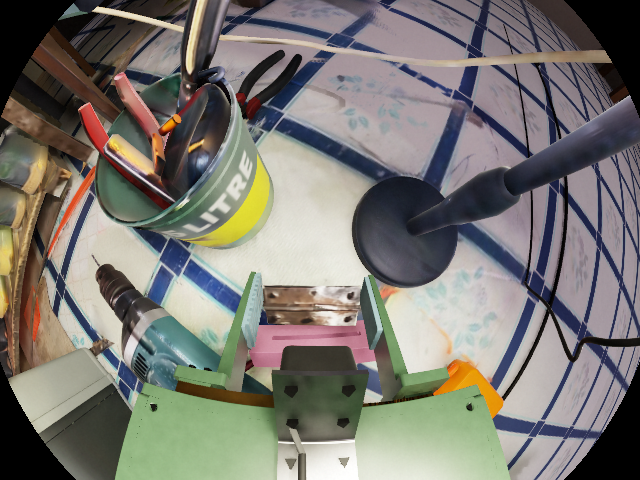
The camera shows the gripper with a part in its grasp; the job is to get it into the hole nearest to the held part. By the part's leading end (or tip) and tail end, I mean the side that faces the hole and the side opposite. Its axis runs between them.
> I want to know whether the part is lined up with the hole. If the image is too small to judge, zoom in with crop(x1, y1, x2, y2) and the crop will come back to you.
crop(240, 260, 390, 410)
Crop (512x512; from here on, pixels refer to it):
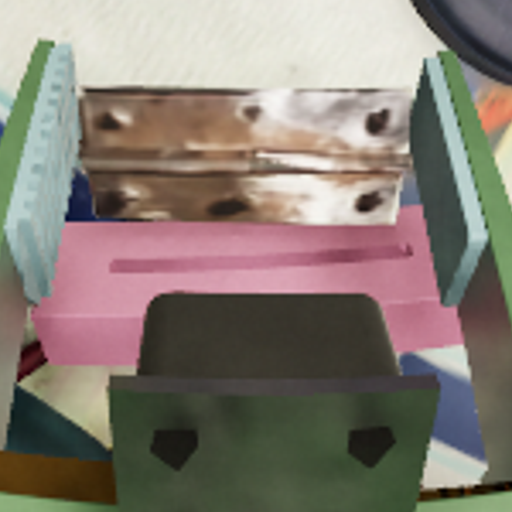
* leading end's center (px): (246,222)
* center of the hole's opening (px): (260,261)
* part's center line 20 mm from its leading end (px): (250,159)
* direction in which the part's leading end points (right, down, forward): [-0.06, 0.90, 0.43]
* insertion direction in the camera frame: [0.04, 0.91, 0.41]
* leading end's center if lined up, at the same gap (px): (257,219)
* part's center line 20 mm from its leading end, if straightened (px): (240,158)
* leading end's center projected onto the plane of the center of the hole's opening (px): (250,264)
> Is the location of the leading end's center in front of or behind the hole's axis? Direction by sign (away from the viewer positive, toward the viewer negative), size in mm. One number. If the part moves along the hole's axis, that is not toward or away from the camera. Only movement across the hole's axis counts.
-0.7
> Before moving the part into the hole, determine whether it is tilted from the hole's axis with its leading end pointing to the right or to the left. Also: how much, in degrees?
6° left
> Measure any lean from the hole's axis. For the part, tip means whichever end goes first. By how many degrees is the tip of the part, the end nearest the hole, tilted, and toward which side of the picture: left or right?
6° to the left
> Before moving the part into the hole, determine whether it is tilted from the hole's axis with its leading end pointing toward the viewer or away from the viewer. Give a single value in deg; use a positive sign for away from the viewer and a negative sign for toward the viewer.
1
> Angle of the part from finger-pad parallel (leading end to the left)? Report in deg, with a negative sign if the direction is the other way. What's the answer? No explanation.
1
